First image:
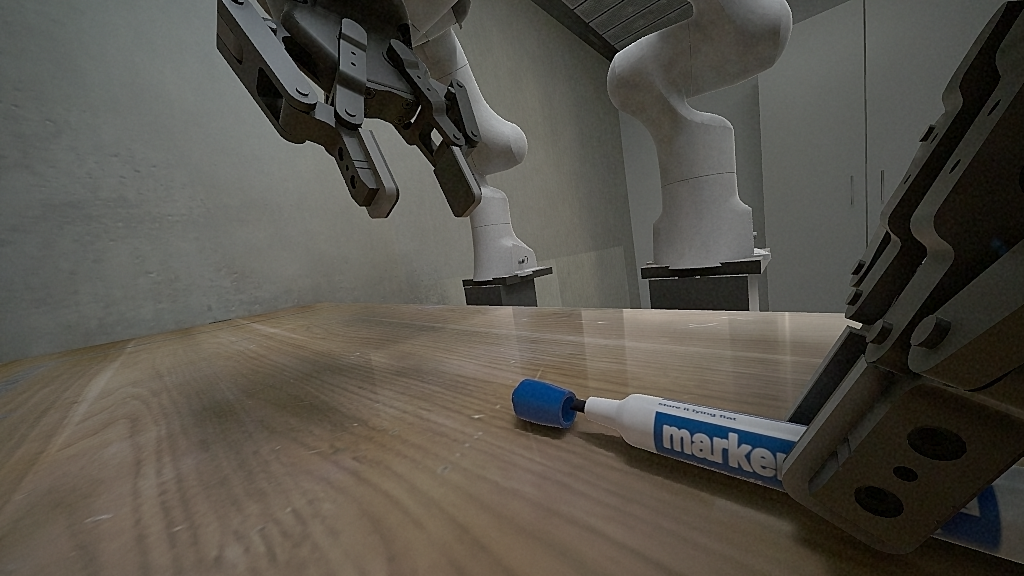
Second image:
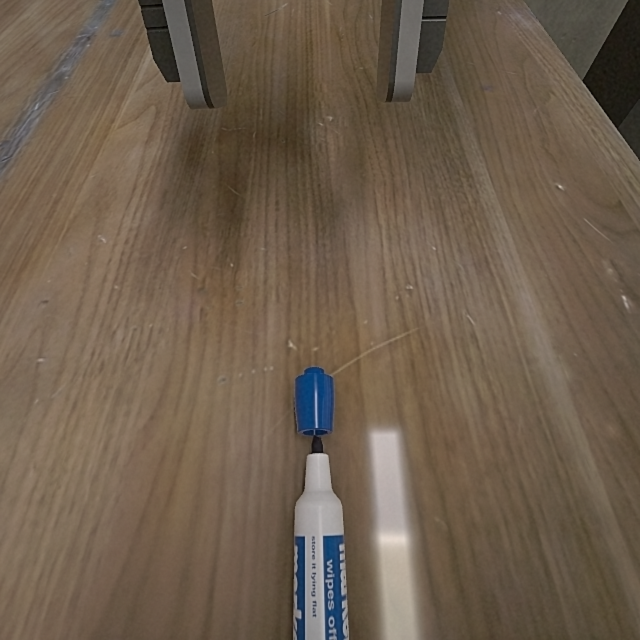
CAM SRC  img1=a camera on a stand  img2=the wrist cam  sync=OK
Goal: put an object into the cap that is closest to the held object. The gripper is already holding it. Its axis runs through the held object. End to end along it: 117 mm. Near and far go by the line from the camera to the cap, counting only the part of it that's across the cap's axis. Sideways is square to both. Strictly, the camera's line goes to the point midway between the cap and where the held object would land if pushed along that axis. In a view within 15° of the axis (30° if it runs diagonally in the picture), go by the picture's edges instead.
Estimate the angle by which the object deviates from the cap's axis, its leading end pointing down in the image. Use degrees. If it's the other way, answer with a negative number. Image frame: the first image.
0
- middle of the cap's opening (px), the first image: [568, 409]
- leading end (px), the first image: [570, 405]
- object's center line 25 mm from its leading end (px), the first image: [629, 420]
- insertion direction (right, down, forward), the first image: [-0.75, 0.03, 0.66]
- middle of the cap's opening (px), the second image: [315, 432]
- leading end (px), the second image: [315, 433]
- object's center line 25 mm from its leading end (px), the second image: [317, 500]
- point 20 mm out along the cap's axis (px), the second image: [316, 484]
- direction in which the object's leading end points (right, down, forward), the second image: [-0.02, -0.87, 0.50]
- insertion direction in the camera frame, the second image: [-0.02, -0.87, 0.50]
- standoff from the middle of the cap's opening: 0.8 mm
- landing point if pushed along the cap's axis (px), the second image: [315, 431]
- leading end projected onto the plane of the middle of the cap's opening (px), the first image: [568, 405]
